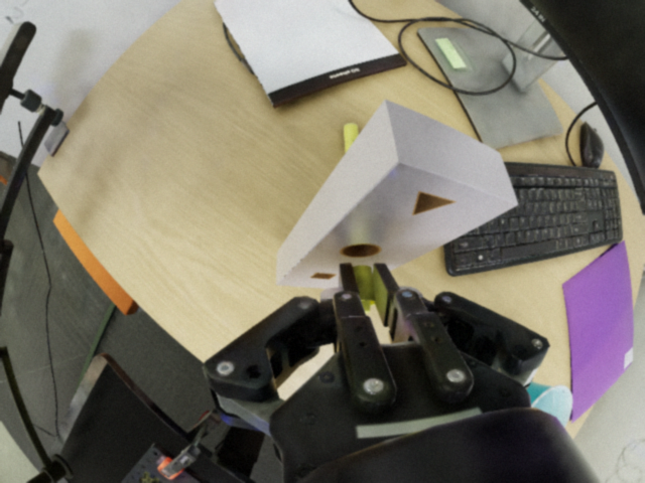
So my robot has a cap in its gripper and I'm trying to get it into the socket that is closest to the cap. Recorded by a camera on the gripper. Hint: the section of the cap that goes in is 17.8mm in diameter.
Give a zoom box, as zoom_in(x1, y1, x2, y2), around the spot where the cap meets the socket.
zoom_in(300, 220, 410, 330)
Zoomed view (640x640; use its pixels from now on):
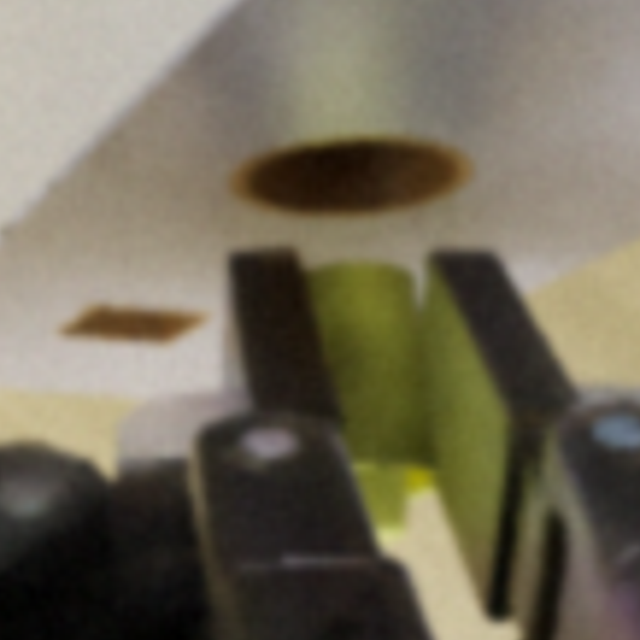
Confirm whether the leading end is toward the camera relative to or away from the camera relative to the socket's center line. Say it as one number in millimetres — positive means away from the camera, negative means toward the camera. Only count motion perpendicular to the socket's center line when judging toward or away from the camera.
+15.1
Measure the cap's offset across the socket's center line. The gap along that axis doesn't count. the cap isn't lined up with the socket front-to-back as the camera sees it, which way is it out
back, away from the camera
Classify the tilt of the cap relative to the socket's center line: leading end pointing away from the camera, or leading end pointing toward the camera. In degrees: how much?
Away, 5°
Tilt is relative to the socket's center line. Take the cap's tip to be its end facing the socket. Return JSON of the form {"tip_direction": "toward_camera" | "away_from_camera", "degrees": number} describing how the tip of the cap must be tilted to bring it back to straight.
{"tip_direction": "toward_camera", "degrees": 5}
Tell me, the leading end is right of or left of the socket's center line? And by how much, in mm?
Left, 0.8 mm
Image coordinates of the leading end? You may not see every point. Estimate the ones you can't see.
[349, 286]
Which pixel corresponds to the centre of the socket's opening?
[351, 179]
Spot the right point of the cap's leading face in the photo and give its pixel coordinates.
[417, 281]
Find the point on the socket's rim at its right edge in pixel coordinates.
[458, 172]
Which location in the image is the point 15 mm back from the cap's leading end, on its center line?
[358, 418]
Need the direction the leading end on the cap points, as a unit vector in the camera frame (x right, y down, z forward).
[-0.01, -0.89, 0.45]
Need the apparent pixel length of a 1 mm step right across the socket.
9.9
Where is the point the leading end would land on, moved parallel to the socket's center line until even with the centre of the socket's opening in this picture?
[346, 224]
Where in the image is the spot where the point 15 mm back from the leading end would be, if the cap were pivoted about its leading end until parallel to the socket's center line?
[356, 421]
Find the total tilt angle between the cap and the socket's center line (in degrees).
5°
